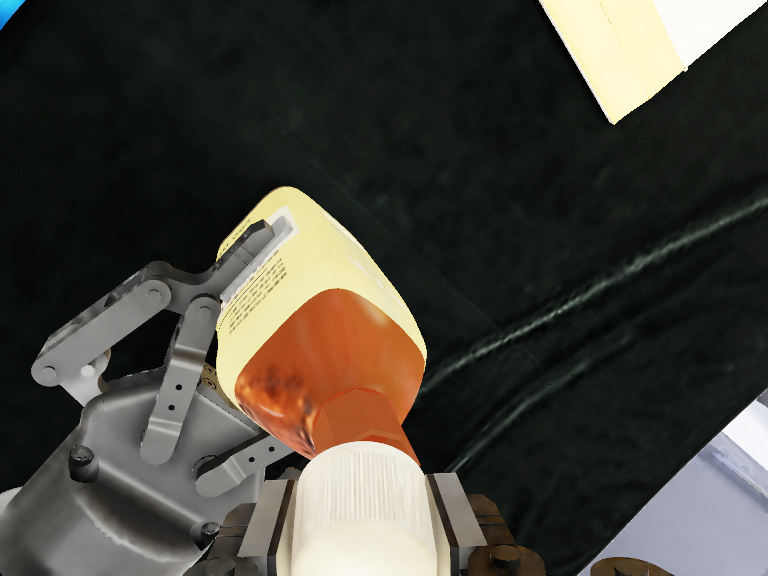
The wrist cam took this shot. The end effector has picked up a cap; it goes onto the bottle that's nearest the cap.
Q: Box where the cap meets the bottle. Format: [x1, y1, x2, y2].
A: [220, 316, 480, 576]
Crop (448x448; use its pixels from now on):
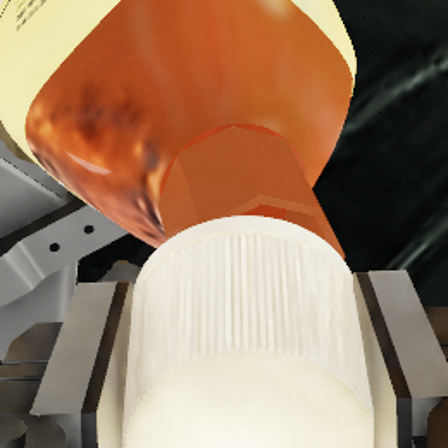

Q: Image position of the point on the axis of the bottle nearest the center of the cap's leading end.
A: (277, 305)

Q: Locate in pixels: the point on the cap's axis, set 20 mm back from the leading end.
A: (250, 417)

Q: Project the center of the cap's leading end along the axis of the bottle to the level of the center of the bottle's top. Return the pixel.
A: (233, 268)

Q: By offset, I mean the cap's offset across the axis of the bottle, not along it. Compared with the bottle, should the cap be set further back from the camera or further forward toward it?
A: Further back

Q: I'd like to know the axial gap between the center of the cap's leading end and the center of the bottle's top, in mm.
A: 8.5 mm

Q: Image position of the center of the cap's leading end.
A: (246, 305)

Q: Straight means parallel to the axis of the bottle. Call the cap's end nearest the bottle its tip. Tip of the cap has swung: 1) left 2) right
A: 2

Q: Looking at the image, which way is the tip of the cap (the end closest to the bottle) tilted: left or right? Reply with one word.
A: right

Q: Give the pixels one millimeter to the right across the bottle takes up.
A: 7.0

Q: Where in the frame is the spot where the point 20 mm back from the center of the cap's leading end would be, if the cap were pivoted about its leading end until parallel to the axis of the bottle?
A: (282, 405)

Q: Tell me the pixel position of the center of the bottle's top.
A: (263, 269)
